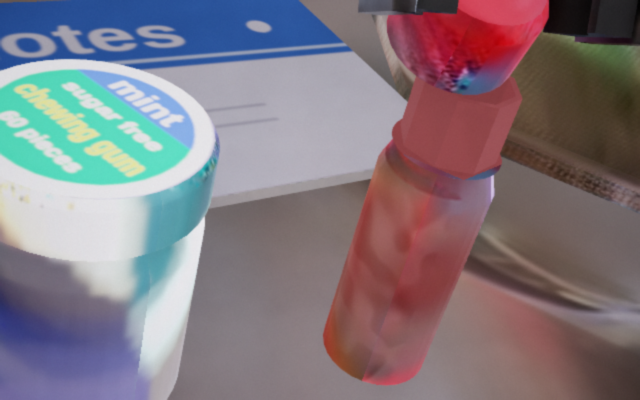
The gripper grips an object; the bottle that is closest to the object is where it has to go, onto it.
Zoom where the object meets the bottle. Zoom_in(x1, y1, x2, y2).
zoom_in(240, 0, 570, 330)
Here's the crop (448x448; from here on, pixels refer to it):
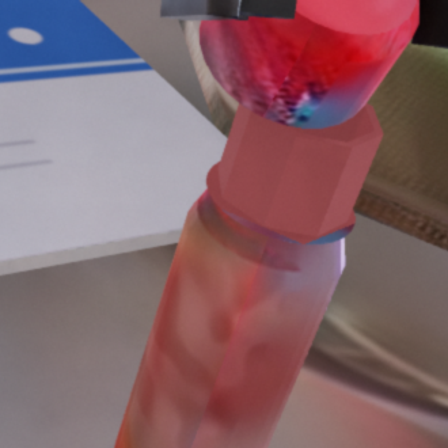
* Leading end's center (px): [286, 55]
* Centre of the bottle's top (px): [314, 107]
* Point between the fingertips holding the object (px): [358, 28]
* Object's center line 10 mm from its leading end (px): [311, 12]
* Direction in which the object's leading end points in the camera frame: [-0.25, 0.50, 0.83]
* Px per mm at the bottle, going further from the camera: 2.7
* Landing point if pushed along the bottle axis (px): [270, 102]
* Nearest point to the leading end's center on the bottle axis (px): [331, 61]

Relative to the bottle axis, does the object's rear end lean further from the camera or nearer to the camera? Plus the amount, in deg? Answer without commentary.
20° nearer

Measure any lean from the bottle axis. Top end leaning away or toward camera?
toward

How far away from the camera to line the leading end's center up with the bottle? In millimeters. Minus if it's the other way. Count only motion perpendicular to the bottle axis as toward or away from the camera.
3.4
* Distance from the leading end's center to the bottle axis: 7.7 mm
